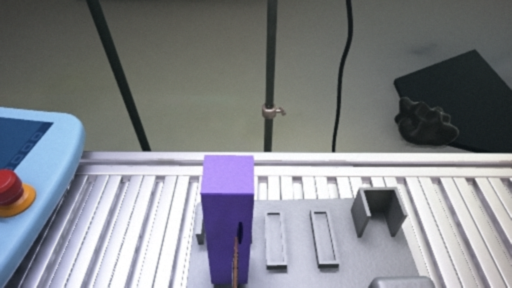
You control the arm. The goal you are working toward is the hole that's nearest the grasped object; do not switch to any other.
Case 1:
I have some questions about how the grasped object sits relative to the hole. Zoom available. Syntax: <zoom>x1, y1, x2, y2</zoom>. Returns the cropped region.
<zoom>170, 158, 300, 288</zoom>
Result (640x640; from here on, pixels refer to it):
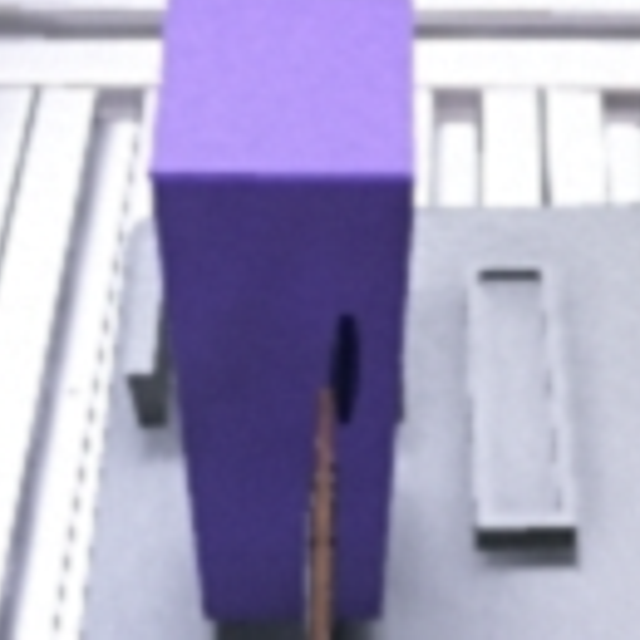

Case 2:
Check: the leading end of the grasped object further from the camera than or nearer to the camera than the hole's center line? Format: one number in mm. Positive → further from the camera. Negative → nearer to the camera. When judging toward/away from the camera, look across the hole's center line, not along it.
-3

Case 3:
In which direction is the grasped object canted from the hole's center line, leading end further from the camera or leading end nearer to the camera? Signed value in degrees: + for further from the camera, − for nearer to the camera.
20.7
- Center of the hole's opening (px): [344, 372]
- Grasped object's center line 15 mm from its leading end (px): [322, 568]
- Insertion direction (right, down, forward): [-0.02, -0.72, 0.69]
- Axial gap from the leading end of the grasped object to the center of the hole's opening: 17 mm
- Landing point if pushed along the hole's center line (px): [326, 362]
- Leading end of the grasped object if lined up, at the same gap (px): [343, 488]
